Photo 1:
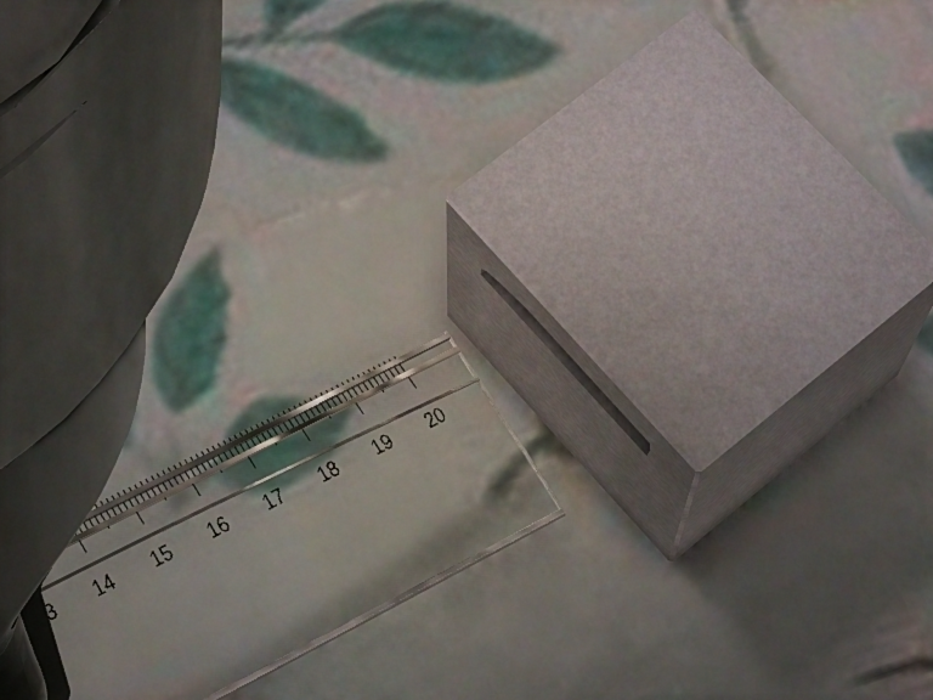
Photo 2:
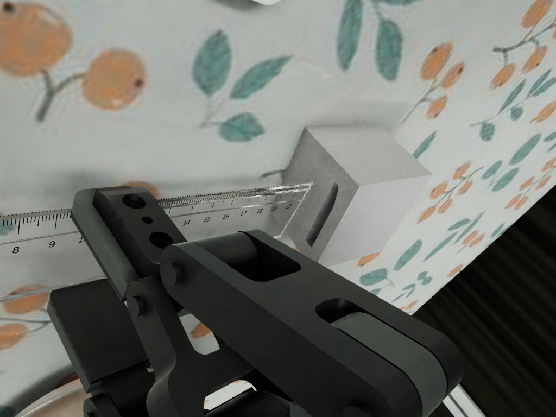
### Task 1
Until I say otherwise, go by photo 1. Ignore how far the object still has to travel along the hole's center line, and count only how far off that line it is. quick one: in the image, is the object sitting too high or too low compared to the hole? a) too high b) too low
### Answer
b
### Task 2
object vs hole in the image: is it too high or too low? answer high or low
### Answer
low
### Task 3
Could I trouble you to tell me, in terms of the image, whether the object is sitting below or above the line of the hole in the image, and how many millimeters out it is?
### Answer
Below, 2 mm
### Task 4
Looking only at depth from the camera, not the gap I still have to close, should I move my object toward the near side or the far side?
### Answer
Toward the near side.
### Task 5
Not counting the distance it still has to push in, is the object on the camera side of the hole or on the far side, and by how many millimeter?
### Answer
On the far side, 7 mm.
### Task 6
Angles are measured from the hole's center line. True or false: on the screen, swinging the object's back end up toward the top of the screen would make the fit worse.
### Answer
True
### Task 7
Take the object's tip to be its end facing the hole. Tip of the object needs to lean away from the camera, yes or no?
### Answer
No
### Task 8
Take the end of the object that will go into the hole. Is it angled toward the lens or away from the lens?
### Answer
Away from the lens
